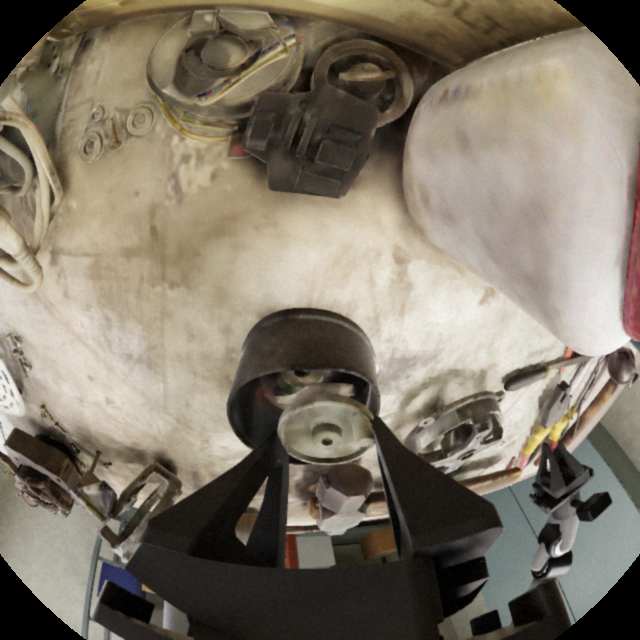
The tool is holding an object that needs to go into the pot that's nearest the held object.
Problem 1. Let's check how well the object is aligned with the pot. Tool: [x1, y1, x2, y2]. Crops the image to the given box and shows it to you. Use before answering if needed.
[130, 210, 430, 510]
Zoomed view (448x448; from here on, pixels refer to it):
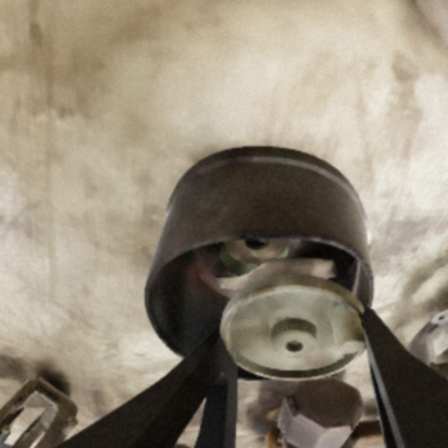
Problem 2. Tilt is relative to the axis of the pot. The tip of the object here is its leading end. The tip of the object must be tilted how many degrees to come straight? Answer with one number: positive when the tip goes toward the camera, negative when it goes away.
+4.9°
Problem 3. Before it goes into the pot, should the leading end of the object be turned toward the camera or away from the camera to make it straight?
toward
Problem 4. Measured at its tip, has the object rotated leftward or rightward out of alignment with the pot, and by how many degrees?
Rightward, 9.7°
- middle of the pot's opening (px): [260, 321]
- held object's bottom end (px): [293, 326]
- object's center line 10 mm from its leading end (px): [293, 352]
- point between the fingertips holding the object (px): [295, 333]
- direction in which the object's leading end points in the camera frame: [0.04, -0.43, 0.90]
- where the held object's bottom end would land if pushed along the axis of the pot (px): [291, 317]
